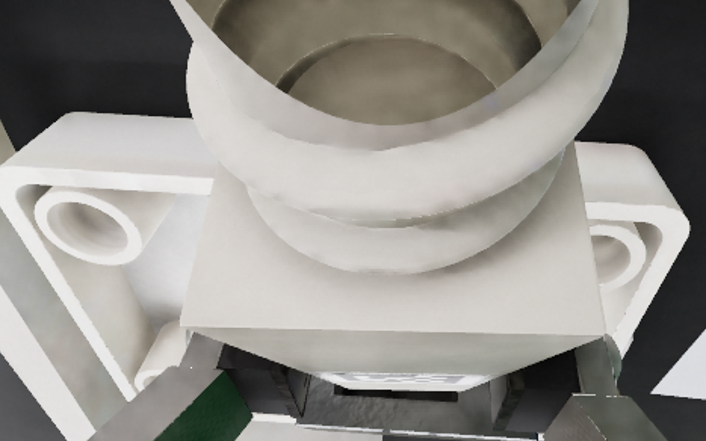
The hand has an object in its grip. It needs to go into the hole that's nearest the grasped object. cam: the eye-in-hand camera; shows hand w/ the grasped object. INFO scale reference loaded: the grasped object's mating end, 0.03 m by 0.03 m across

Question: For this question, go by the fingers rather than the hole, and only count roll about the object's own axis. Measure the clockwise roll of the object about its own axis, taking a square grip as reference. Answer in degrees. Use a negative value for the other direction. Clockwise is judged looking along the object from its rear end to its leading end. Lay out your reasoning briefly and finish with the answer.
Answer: Across its leading end, its midline runs from [352, 328] to [461, 330]
Square in the fingers, that would run from [352, 325] to [461, 333]
So it's rolled about 2° counterclockwise
Answer: -2

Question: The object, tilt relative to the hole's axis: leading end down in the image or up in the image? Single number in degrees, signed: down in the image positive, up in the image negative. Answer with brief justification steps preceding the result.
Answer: Leading end at [406, 329]
50 mm back along its center line: [404, 285]
If it were straight, that would be at [407, 268]
The difference has a component of 17.1 px down in the image
At about 5.42 px/mm, that's 17.1 / 5.42 = 3.2 mm
Its rear end leans asin(3.2 / 50) = 4° that way, so its leading end points up in the image
Answer: -4

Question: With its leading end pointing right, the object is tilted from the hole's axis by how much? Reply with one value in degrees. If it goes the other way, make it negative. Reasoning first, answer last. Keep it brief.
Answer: Leading end at [406, 329]
50 mm back along its center line: [404, 285]
If it were straight, that would be at [407, 268]
The difference has a component of 3.0 px left
At about 5.54 px/mm, that's 3.0 / 5.54 = 0.5 mm
Its rear end leans asin(0.5 / 50) = 1° that way, so its leading end points right
Answer: 1

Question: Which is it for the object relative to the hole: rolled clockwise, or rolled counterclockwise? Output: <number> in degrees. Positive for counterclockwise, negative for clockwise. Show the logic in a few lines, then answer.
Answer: Across its leading end, its midline runs from [352, 328] to [461, 330]
Matched to the hole, that would run from [352, 326] to [461, 332]
So it's rolled about 2° counterclockwise
Answer: 2

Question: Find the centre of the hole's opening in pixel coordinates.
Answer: [399, 333]

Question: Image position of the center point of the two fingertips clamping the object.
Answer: [405, 294]

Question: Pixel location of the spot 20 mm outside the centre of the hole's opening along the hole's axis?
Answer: [398, 316]

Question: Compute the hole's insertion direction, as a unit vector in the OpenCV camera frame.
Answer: [0.00, 0.52, 0.85]

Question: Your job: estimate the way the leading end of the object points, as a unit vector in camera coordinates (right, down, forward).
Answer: [0.01, 0.47, 0.88]

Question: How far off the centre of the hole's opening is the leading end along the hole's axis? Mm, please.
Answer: Can't tell exactly from nearly end-on: probably 0 to 9 mm. A look from the side would help.

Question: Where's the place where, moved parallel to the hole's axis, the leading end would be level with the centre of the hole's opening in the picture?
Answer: [406, 332]

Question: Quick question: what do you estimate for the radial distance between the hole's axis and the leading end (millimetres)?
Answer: 2.0

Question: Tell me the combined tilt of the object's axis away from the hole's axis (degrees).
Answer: 4
